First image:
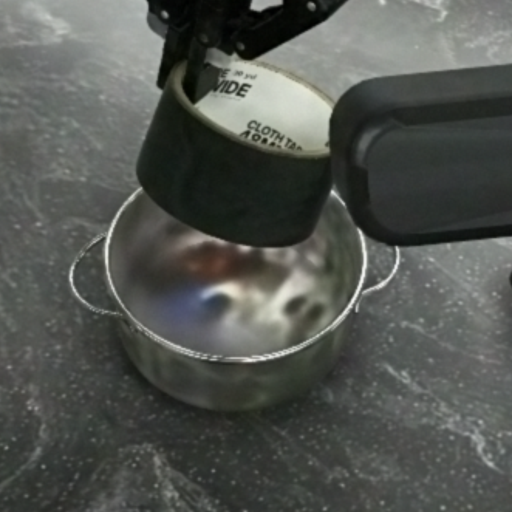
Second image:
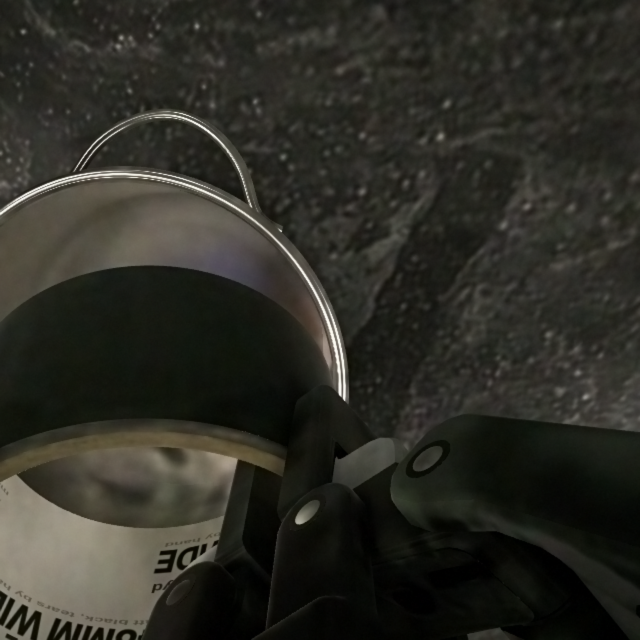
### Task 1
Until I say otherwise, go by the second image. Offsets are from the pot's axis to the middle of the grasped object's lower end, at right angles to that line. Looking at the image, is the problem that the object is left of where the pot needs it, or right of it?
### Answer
It's right of it.

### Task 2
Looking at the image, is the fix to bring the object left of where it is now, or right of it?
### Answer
The fix is to bring it left.

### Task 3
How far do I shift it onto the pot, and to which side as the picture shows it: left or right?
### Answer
15.6 mm to the left

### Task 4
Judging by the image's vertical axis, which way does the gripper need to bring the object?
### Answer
Up

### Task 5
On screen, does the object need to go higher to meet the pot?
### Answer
Yes

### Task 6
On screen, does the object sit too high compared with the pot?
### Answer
No

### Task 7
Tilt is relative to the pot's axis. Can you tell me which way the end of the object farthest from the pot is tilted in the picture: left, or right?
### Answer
Right

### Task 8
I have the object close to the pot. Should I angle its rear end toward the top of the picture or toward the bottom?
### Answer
Top
